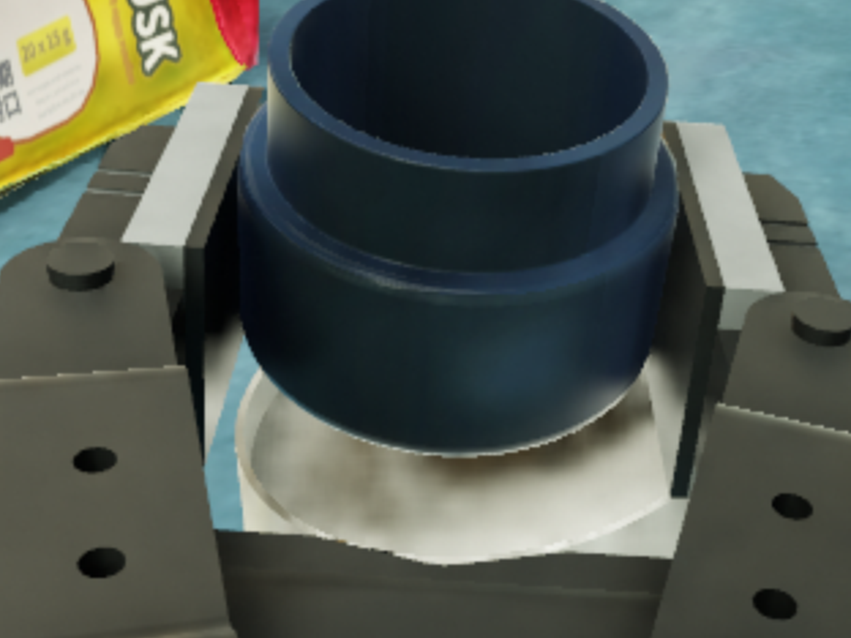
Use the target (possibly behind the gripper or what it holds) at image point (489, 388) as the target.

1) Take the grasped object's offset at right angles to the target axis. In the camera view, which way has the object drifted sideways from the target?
To the left
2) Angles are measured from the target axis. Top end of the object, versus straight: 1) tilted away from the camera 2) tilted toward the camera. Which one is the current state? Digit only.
2
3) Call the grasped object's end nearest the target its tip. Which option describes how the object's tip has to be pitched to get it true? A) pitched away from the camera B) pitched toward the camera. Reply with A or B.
B
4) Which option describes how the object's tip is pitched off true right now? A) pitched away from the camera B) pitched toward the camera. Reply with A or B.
A
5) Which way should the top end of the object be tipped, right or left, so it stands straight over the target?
It should be tipped left.
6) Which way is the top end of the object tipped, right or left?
It's tipped right.
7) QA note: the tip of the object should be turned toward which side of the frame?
Right
